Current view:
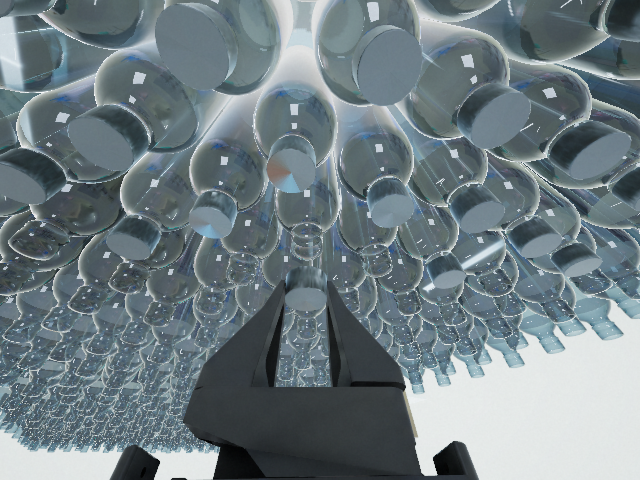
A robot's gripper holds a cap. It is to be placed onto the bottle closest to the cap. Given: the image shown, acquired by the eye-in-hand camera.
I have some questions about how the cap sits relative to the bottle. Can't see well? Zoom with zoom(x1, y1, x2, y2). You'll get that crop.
zoom(240, 210, 360, 330)
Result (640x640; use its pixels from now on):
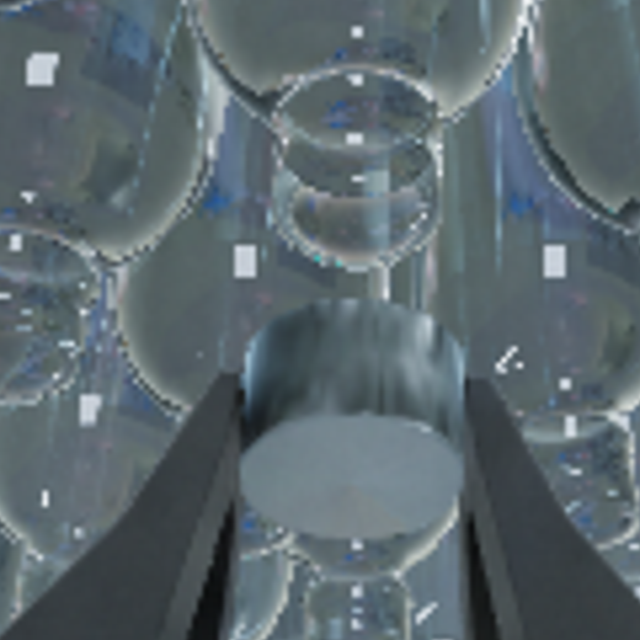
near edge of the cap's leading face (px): (355, 298)
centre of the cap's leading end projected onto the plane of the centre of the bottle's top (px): (355, 207)
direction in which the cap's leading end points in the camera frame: [-0.02, -0.71, 0.71]
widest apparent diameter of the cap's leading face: 216 px
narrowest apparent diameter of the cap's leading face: 129 px
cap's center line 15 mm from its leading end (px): (352, 468)
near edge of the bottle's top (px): (357, 155)
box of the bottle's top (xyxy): [272, 156, 440, 270]
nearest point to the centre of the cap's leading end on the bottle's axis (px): (357, 375)
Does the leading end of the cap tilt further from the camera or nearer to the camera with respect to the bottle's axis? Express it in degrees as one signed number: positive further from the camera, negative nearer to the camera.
0.3
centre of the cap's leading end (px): (355, 366)
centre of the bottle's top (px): (357, 215)
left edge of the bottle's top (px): (272, 215)
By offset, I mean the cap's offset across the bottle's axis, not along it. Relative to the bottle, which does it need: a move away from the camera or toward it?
away
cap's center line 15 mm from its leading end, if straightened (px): (354, 468)
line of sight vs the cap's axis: 53.9°
